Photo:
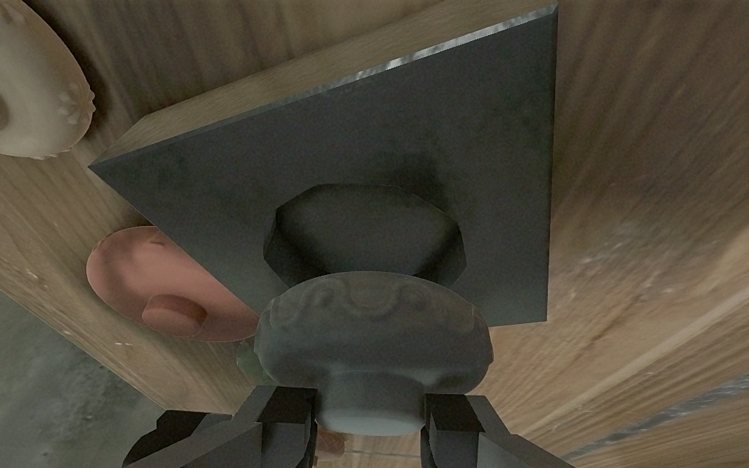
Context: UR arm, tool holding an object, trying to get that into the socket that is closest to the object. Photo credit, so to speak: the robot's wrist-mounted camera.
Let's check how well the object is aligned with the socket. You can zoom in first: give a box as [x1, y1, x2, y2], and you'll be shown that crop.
[170, 78, 560, 468]
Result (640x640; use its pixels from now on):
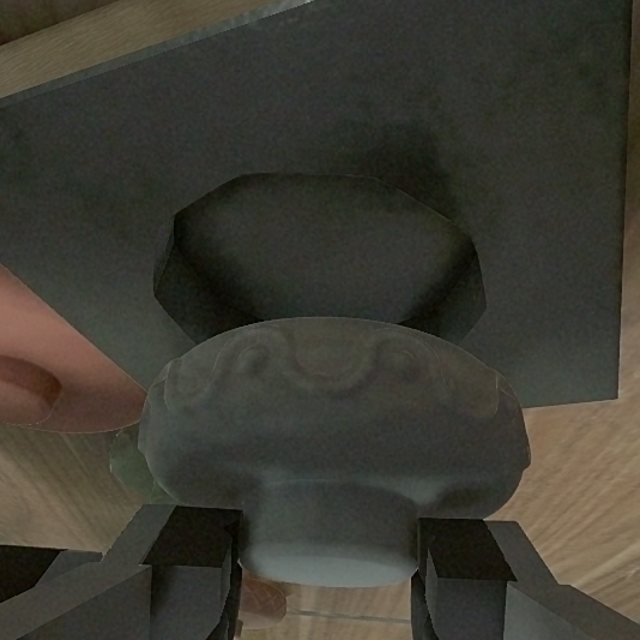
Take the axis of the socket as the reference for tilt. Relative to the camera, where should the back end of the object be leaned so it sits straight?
Toward the camera
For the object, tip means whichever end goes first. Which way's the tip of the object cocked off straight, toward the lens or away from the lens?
Toward
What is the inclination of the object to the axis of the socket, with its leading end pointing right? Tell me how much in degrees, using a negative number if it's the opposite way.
-1
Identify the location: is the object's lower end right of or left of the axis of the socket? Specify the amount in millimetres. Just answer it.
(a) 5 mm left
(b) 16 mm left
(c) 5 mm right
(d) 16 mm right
c
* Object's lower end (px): (336, 397)
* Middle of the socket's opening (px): (317, 301)
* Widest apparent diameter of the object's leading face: 323 px
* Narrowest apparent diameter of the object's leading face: 144 px
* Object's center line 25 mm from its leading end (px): (327, 558)
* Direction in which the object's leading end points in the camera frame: [0.05, -0.77, 0.64]
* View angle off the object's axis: 65°
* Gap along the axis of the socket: 20 mm
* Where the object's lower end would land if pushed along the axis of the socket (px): (342, 305)
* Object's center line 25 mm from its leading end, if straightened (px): (325, 555)
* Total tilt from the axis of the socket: 4°
